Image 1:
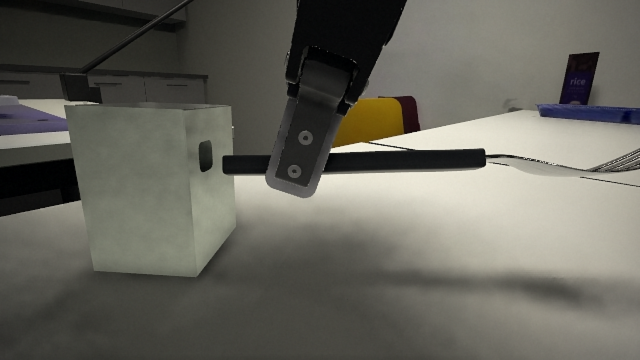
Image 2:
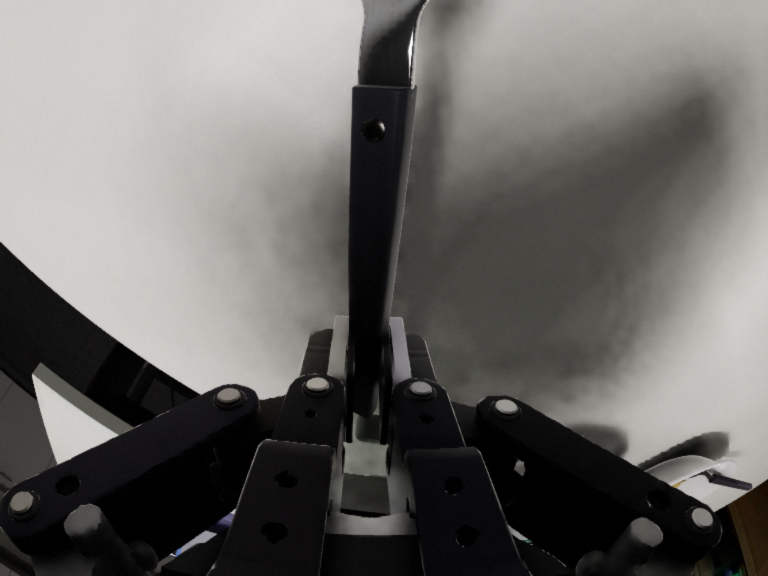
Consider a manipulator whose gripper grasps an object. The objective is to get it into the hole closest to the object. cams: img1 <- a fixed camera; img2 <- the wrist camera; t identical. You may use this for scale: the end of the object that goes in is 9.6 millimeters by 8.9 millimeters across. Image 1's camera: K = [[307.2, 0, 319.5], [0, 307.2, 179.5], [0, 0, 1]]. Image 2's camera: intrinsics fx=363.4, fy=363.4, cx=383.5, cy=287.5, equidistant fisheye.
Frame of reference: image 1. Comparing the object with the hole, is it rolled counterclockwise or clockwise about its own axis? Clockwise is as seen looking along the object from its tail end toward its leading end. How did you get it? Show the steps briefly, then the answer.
Across its leading end, its midline runs from (224, 175) to (225, 156)
Matched to the hole, that would run from (226, 175) to (223, 156)
So it's rolled about 21° clockwise
Answer: clockwise
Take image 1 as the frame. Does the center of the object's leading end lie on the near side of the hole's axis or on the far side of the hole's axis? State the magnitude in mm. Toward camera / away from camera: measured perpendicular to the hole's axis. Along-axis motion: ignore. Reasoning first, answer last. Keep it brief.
Image 1: leading end at (225, 165), hole at (206, 156)
Image 2: leading end at (363, 407), hole at (373, 428)
Let g be the gap along the axis, d the offset away from image 1's camera, and s the offset downward in image 1
s ≈ 3.9 mm
In image 1 it looks 8.1 mm out along the axis: 0.92 g + 0.39 d - 0.01 s = 8.1
In image 2 it looks -4.7 mm across the axis (right is positive): -0.98 d + 0.2 s = -4.7
Solving: g = 6.5 mm, d = 5.6 mm
Answer: far side, 5.6 mm
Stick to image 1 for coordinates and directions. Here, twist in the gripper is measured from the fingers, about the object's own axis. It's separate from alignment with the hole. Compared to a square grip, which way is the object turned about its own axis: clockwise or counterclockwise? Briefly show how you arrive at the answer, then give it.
Across its leading end, its midline runs from (224, 175) to (225, 156)
Square in the fingers, that would run from (226, 174) to (223, 156)
So it's rolled about 27° clockwise
Answer: clockwise
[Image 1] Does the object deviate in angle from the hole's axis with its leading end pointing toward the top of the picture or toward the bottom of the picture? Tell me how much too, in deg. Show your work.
Leading end at (225, 165)
50 mm back along its center line: (336, 163)
If it were straight, that would be at (336, 171)
The difference has a component of 7.9 px toward the top of the picture
At about 2.27 px/mm, that's 7.9 / 2.27 = 3.5 mm
Its tail end leans asin(3.5 / 50) = 4° that way, so its leading end points toward the bottom of the picture
Answer: down, 4°
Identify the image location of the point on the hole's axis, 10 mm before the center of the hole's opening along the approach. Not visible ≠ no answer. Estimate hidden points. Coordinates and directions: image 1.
(228, 157)
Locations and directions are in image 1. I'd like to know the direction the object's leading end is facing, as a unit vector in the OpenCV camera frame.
[-1.00, 0.02, 0.05]
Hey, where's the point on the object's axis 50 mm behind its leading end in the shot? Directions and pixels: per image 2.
(369, 317)
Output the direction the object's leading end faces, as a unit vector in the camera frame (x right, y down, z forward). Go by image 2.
[-0.07, 0.75, 0.66]
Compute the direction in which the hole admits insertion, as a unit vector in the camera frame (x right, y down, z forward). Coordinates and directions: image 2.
[-0.09, 0.79, 0.61]
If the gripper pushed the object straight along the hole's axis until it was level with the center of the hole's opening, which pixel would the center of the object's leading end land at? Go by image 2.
(363, 416)
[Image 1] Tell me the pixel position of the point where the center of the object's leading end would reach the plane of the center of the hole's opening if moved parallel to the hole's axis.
(211, 165)
